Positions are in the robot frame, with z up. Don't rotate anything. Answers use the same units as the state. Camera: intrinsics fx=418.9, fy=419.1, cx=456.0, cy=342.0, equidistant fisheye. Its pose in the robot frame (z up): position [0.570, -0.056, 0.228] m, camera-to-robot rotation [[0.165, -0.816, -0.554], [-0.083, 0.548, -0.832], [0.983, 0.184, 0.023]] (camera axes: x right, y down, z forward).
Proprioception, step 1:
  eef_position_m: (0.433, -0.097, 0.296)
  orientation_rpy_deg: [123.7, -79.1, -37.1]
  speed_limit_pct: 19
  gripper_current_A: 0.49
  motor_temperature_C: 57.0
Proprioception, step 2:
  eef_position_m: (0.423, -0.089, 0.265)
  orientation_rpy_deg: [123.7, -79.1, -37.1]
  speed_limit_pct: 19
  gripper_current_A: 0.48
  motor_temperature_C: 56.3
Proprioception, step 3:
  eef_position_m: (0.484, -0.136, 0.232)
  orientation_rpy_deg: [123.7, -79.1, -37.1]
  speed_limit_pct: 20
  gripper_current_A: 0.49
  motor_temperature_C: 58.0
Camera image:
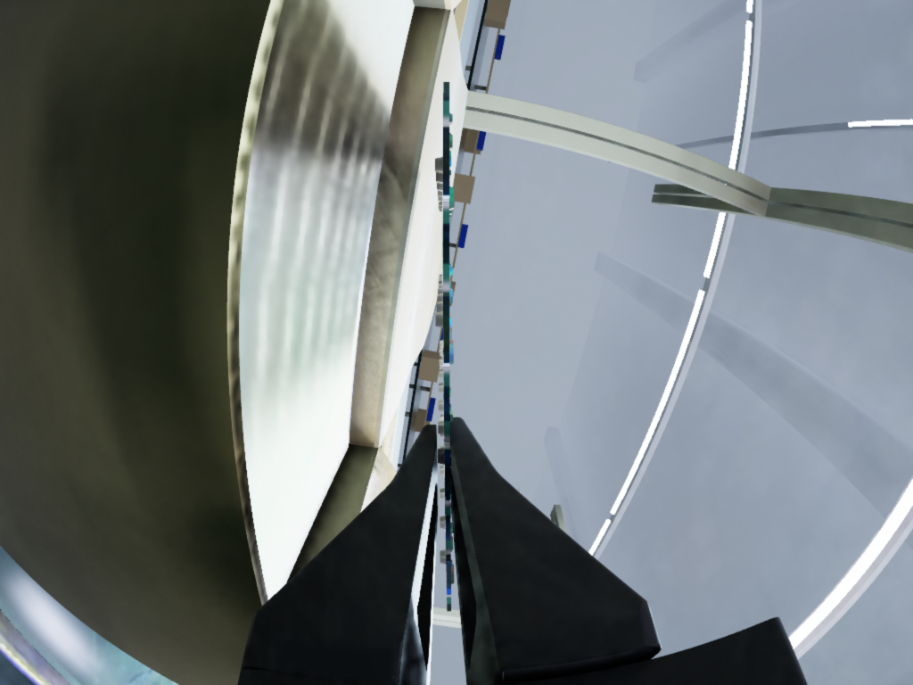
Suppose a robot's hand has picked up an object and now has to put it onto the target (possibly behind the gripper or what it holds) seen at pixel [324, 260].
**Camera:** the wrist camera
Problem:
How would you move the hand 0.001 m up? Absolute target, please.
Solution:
(0.484, -0.136, 0.233)
